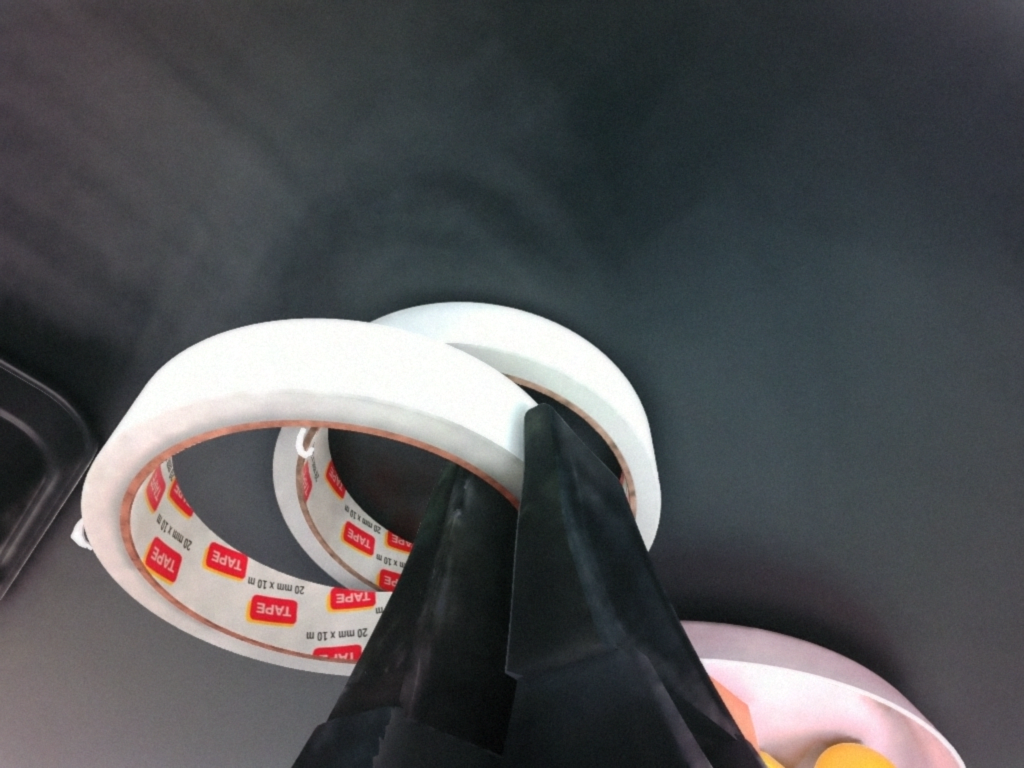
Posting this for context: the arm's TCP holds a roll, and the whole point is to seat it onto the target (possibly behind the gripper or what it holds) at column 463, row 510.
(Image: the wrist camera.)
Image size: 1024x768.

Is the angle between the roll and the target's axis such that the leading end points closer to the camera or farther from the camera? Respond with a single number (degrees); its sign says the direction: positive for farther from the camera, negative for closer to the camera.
-5.8

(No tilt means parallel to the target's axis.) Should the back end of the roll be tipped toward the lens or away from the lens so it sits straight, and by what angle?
Toward the lens, 5.8°

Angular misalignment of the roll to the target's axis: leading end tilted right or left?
Left

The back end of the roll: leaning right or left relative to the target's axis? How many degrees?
5.8° right

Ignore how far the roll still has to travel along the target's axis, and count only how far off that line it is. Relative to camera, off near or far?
Near

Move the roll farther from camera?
Yes
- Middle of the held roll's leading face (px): x=360, y=495
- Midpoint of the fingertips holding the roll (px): x=524, y=460
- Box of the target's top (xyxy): [271, 342, 658, 629]
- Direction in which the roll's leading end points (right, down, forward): [0.01, -0.65, 0.76]
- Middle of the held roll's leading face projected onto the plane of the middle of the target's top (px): x=371, y=466
